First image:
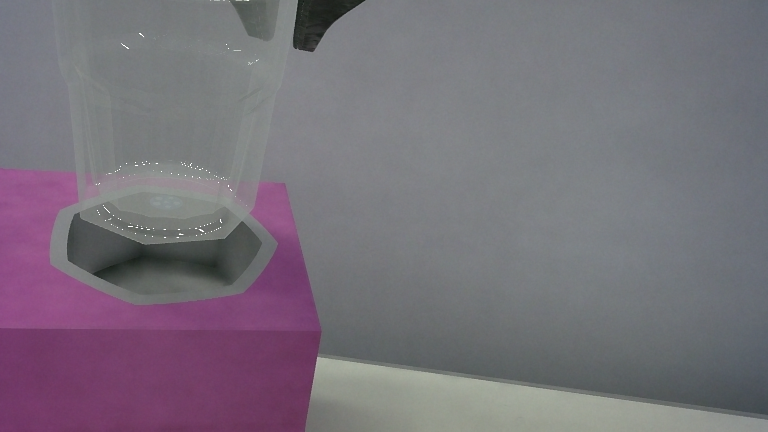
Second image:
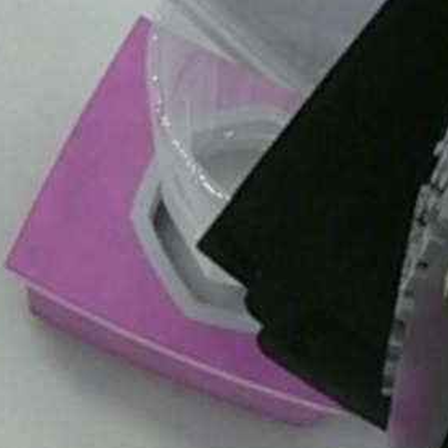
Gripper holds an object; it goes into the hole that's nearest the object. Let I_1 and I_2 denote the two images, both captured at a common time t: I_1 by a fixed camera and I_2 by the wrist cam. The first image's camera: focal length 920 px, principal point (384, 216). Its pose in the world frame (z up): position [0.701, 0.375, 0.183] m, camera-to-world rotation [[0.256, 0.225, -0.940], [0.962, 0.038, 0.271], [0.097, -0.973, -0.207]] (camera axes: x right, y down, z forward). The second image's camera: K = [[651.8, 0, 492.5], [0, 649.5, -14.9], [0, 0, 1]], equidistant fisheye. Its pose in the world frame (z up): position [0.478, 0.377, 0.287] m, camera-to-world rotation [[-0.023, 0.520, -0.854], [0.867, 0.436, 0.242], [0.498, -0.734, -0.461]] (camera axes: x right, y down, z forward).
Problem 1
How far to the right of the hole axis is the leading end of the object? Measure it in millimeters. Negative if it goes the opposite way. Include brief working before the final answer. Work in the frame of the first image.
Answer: Leading end at (166, 205), hole at (164, 239)
Gap along the axis ≈ 14.7 mm
Pushed straight in, it lands at (163, 238)
Its miss has a component of 0.5 px left
Scale that way ≈ 2.64 px/mm
Offset = 0.5 / 2.64 = 0.2 mm
Answer: -0.2
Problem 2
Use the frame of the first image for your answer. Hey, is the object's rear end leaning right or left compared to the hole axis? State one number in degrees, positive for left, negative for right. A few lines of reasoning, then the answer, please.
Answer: Leading end at (166, 205)
50 mm back along its center line: (172, 80)
If it were straight, that would be at (173, 84)
The difference has a component of 1.4 px left
At about 2.88 px/mm, that's 1.4 / 2.88 = 0.5 mm
Its rear end leans asin(0.5 / 50) = 1° that way, so its leading end points right
Answer: 1
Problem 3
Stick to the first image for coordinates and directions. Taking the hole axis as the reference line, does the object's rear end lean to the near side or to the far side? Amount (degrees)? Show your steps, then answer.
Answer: If it were straight, the object would be seen about 60° from end-on
It's seen about 64° from end-on
Its rear end leans 64 - 60 = 4° to the far side, so its leading end points to the near side
Answer: 4° to the far side
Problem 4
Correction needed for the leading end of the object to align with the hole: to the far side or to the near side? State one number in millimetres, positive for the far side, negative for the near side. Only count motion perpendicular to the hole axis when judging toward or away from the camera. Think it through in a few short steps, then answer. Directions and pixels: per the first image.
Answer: The first image: leading end at (166, 205), hole at (164, 239)
The second image: leading end at (263, 202), hole at (255, 215)
Let g be the gap along the axis, d the offset away from the first image's camera, and s the offset to the right in the first image
s ≈ -0.2 mm
In the first image it looks 13.0 mm out along the axis: 0.85 g + 0.53 d = 13.0
In the second image it looks 5.1 mm out along the axis: 0.29 g + 0.95 d + 0.14 s = 5.1
Solving: g = 14.7 mm, d = 0.9 mm
Answer: -0.9
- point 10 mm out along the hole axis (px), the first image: (165, 217)
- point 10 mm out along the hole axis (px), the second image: (260, 208)
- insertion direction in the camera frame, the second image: [-0.47, 0.54, 0.70]
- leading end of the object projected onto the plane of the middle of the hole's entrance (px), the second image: (256, 213)
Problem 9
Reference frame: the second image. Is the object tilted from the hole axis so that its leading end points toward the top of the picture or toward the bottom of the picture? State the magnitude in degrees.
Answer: 4° down
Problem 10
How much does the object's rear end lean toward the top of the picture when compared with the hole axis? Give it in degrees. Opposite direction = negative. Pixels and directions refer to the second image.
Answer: 4
